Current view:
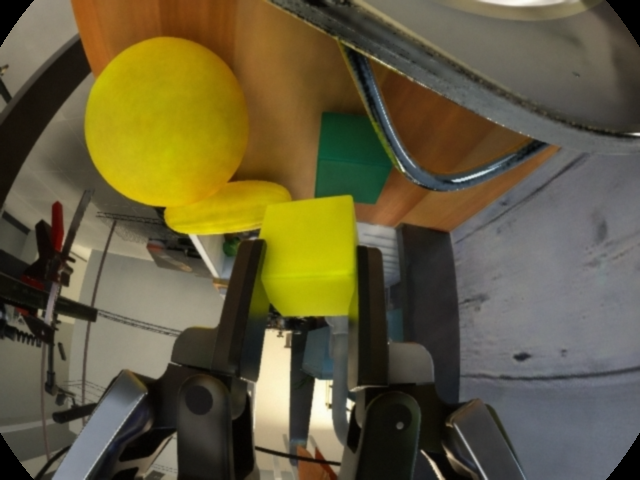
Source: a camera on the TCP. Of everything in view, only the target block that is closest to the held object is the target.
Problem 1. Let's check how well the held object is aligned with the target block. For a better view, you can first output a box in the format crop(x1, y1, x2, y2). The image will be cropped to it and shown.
crop(190, 80, 460, 350)
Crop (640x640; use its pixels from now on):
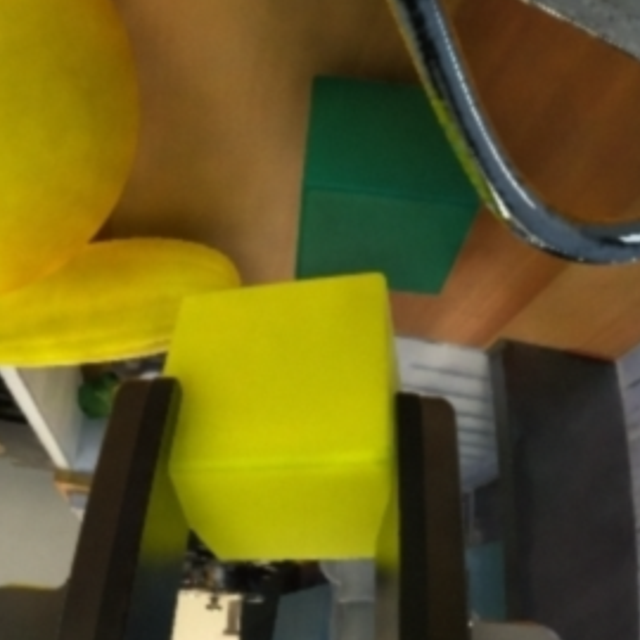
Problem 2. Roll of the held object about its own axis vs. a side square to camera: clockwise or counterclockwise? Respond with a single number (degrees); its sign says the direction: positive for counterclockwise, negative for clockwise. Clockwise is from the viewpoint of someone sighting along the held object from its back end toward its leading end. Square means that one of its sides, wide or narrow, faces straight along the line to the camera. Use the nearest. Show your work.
Across its leading end, its midline runs from [212, 356] to [395, 339]
Square to the camera, that would run from [207, 340] to [394, 355]
So it's rolled about 15° counterclockwise
So: 15
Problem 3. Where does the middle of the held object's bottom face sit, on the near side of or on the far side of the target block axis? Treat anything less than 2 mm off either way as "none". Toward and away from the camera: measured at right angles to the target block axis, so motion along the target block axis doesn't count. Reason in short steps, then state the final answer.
Leading end at [301, 347], target block at [379, 247]
Gap along the axis ≈ 21.8 mm
Pushed straight on, it lands at [310, 235]
Its miss has a component of 9.1 px to the near side
Scale that way ≈ 3.42 px/mm
Offset = 9.1 / 3.42 = 2.7 mm
So: near side
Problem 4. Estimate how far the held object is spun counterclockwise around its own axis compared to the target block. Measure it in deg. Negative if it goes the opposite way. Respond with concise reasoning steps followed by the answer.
Across its leading end, its midline runs from [212, 356] to [395, 339]
Matched to the target block, that would run from [207, 339] to [394, 356]
So it's rolled about 16° counterclockwise
So: 16
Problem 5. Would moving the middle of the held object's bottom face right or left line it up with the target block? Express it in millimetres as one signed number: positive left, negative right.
-12.3
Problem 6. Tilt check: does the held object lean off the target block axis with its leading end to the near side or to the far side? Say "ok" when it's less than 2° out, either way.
far side
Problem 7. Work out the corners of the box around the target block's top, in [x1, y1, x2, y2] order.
[293, 183, 484, 298]
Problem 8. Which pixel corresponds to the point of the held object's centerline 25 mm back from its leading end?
[289, 492]
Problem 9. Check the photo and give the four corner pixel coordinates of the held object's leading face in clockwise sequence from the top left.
[181, 291], [384, 267], [403, 395], [238, 408]
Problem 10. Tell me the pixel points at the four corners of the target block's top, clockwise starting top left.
[300, 183], [484, 205], [440, 298], [293, 284]
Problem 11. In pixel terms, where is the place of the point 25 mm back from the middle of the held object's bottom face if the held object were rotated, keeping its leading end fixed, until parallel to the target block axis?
[289, 507]
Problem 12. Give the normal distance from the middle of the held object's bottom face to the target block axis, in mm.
12.5 mm
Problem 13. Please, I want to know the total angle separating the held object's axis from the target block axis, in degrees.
14°
